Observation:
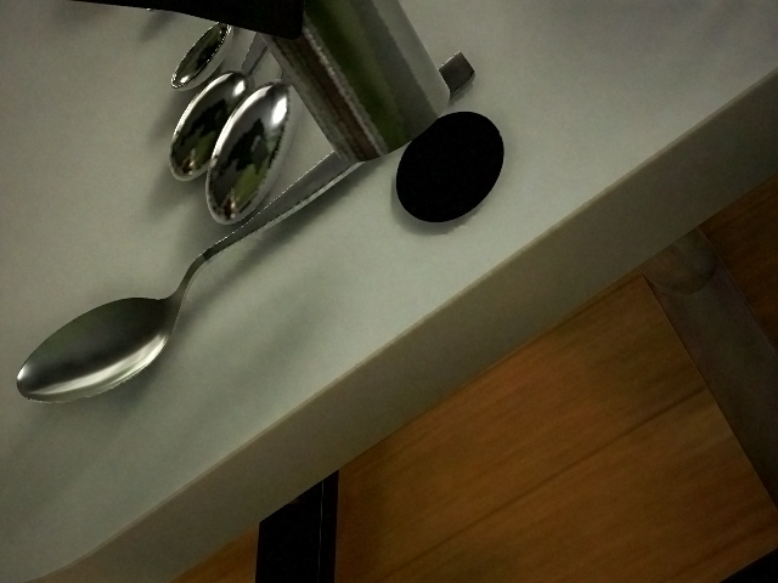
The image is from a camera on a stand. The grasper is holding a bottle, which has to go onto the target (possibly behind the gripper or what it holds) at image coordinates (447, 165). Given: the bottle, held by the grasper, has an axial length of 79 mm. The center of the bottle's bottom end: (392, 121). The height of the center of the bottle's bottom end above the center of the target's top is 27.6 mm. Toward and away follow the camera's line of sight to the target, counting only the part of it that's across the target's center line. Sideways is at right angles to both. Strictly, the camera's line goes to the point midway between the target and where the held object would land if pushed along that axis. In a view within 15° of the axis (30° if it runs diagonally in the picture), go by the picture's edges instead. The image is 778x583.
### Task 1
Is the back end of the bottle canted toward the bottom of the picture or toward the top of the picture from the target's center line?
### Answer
up

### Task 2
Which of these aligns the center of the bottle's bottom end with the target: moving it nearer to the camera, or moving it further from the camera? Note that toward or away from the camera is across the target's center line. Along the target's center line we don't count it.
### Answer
further

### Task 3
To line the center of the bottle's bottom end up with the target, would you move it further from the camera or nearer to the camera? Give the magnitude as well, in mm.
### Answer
further, 2 mm

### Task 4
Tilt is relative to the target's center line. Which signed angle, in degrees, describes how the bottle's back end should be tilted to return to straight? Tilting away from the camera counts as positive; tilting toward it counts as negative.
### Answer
-20°

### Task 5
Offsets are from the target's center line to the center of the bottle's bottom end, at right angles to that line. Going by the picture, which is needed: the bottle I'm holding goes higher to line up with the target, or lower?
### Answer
higher

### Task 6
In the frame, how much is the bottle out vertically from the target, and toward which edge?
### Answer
1 mm, toward the bottom edge
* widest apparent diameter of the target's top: 123 px
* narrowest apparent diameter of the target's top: 90 px
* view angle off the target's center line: 42°
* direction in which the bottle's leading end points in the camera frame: [0.48, 0.72, 0.50]
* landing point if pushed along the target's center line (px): (447, 171)
